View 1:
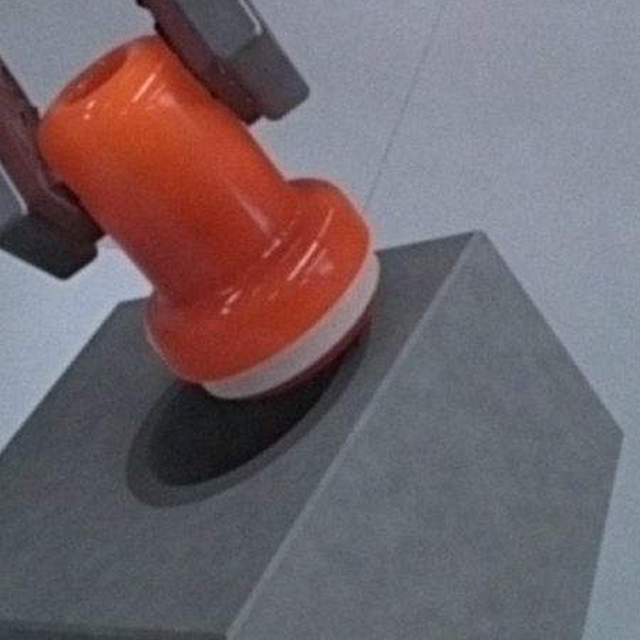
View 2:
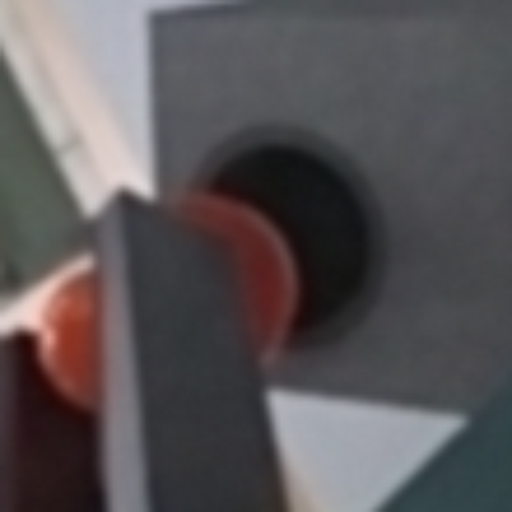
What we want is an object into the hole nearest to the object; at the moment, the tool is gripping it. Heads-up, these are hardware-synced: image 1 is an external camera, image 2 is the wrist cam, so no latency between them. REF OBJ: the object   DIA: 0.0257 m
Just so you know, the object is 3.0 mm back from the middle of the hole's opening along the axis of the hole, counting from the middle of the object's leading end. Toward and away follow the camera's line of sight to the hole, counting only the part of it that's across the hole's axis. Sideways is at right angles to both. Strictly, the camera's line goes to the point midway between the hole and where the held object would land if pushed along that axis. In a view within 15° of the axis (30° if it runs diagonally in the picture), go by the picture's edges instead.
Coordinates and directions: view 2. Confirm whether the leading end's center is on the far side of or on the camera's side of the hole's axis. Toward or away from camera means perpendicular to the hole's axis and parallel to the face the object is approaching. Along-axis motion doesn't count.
far side
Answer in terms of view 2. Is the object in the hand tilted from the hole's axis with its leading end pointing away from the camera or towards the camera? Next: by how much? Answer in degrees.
0°
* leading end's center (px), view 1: [299, 332]
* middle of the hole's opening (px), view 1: [245, 394]
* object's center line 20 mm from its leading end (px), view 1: [187, 194]
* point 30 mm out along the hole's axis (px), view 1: [75, 189]
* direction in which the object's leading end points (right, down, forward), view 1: [0.57, 0.71, 0.41]
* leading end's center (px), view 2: [228, 277]
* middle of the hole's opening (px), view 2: [281, 237]
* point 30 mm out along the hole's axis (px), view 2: [173, 292]
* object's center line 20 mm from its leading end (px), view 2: [155, 314]
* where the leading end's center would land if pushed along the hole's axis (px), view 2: [238, 272]
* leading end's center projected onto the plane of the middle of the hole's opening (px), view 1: [314, 351]
